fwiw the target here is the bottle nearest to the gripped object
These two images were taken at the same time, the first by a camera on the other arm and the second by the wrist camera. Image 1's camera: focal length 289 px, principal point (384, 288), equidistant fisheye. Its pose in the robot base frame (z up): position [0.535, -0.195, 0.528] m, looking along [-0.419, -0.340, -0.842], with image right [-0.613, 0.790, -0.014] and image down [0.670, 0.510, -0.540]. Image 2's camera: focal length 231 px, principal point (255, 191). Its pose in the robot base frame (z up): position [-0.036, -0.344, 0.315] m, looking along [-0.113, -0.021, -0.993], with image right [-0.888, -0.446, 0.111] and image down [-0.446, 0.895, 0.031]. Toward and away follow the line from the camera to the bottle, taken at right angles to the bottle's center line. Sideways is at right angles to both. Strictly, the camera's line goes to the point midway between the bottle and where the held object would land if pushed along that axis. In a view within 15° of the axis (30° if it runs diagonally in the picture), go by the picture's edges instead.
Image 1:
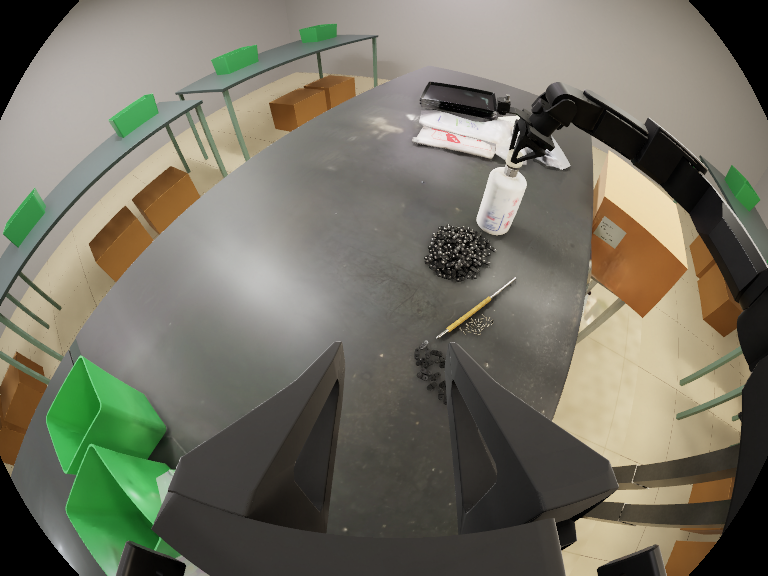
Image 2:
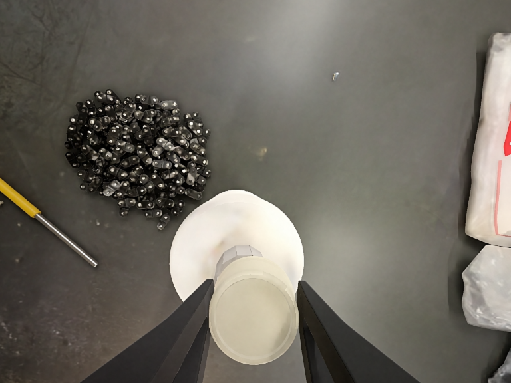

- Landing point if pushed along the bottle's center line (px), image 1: (513, 165)
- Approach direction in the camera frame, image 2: [-0.11, -0.03, 0.99]
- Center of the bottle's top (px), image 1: (512, 166)
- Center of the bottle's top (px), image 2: (243, 284)
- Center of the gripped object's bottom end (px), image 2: (254, 295)
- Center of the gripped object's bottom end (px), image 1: (514, 162)
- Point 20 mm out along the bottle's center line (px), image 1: (514, 159)
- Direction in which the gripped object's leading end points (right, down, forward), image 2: [0.01, 0.09, 1.00]
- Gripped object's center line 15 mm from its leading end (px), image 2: (253, 307)
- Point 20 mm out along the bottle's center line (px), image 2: (246, 303)
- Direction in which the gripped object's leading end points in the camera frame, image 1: [0.16, 0.45, 0.88]
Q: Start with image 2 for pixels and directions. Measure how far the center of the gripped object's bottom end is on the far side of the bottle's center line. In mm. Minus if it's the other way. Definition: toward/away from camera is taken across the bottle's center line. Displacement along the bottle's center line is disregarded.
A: 3
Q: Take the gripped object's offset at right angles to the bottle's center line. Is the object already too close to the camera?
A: No
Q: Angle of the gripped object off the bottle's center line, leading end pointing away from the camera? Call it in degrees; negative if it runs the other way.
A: 8
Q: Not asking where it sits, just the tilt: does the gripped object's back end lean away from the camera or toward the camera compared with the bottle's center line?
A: Toward
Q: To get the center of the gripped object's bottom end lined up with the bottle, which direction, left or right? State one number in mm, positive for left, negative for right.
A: 4
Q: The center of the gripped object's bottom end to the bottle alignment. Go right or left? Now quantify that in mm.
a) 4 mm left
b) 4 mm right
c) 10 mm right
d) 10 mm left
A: a
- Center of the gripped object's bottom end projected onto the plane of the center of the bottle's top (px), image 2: (252, 288)
